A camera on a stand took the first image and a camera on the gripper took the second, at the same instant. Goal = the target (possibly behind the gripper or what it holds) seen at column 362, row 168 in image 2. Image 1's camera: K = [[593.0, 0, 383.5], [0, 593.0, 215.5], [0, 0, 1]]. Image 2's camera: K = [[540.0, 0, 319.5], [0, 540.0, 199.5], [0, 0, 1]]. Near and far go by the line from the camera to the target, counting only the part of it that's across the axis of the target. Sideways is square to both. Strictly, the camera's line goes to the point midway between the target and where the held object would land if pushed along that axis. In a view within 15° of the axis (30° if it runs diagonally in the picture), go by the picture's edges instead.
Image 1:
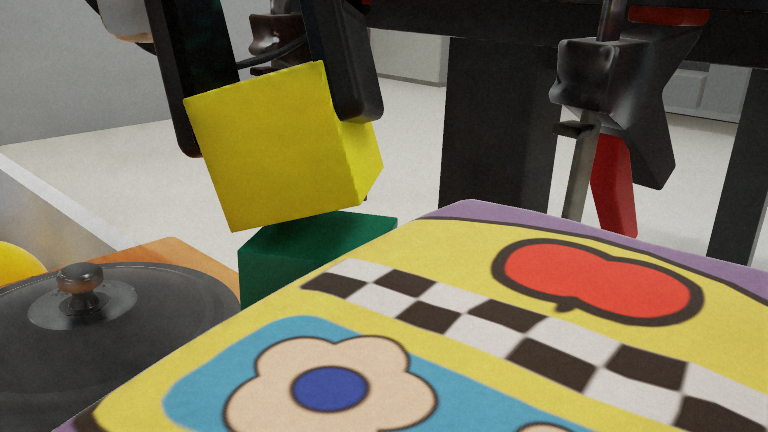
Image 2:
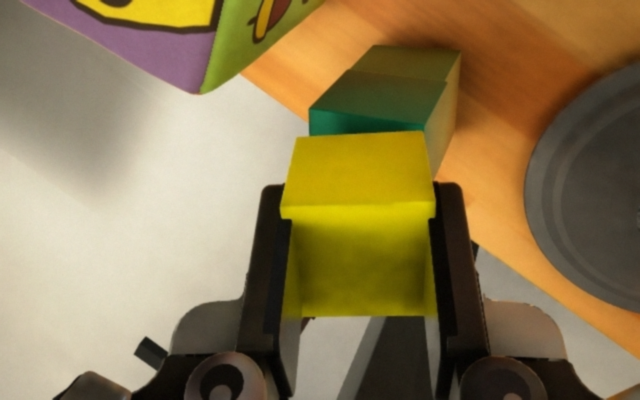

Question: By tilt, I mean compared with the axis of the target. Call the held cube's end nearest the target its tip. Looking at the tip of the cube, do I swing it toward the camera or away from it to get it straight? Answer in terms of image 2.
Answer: Toward
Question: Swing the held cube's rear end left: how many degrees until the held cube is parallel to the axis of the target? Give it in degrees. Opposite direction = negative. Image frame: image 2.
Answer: 16
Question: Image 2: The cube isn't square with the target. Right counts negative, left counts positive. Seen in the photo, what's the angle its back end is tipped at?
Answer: -16°
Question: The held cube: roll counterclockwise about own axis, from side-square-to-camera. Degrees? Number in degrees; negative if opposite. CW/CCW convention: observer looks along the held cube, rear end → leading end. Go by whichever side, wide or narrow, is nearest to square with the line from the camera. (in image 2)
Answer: 3
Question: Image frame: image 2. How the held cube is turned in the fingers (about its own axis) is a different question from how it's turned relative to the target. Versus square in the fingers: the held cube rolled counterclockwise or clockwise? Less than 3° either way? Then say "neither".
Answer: neither
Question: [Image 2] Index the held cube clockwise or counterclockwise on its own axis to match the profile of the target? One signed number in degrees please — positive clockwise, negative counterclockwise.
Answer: 4
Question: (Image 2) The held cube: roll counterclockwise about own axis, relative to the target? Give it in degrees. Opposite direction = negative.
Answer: 4
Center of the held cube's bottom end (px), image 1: (313, 197)
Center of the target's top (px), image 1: (323, 232)
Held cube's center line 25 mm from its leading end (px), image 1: (278, 88)
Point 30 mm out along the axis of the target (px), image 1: (323, 101)
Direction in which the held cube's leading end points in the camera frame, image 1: [0.26, 0.92, 0.29]
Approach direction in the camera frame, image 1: [-0.04, 0.93, 0.37]
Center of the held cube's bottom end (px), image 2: (361, 187)
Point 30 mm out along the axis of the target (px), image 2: (318, 236)
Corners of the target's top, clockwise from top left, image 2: (307, 107), (425, 125), (414, 227), (310, 204)
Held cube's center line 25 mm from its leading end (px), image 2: (360, 253)
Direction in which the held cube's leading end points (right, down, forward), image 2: [0.07, -0.56, 0.83]
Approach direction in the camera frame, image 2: [0.37, -0.52, 0.77]
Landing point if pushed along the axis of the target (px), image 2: (371, 171)
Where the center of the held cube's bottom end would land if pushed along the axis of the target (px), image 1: (313, 230)
